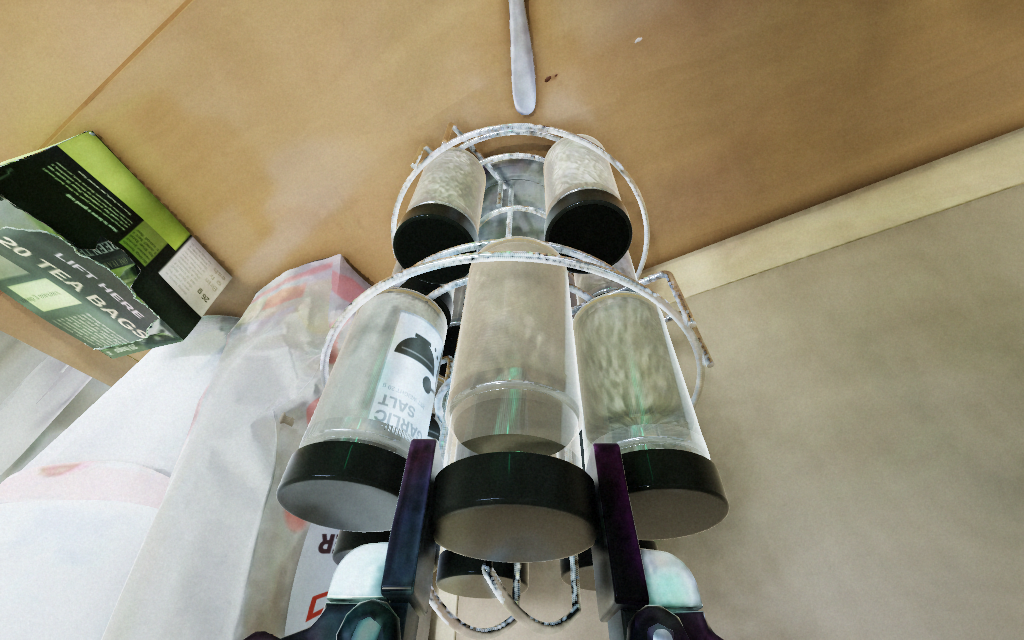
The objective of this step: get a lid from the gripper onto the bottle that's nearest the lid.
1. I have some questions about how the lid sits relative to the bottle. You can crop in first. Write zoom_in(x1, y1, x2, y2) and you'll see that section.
zoom_in(390, 380, 620, 610)
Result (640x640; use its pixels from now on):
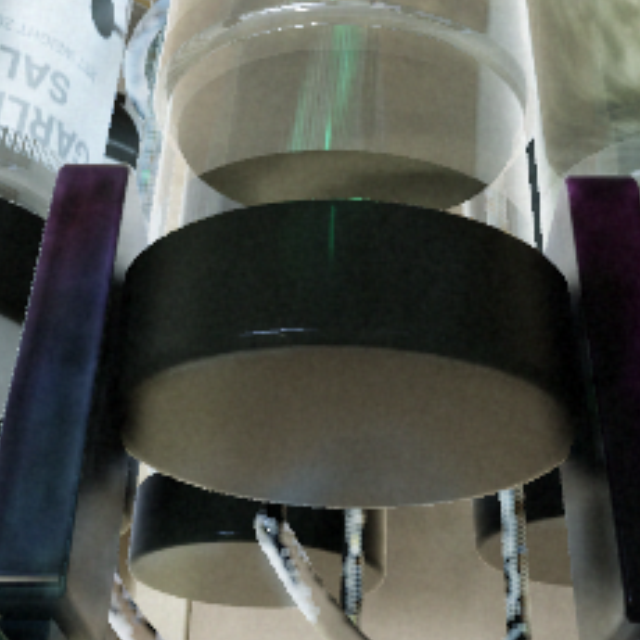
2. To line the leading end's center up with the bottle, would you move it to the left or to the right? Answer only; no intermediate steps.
left
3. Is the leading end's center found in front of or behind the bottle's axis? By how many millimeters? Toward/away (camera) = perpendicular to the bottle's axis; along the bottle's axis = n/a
behind, 2.2 mm
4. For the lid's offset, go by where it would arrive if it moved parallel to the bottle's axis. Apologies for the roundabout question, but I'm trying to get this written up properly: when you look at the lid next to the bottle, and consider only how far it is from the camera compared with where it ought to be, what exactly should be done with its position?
Move it closer to the camera
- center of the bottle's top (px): (344, 147)
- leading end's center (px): (345, 306)
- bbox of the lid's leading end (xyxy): [121, 196, 572, 391]
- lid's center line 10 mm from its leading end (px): (343, 411)
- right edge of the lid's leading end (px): (569, 313)
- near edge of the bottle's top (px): (346, 47)
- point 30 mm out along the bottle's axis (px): (336, 438)
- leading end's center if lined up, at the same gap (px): (340, 297)
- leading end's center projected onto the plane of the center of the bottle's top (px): (349, 158)
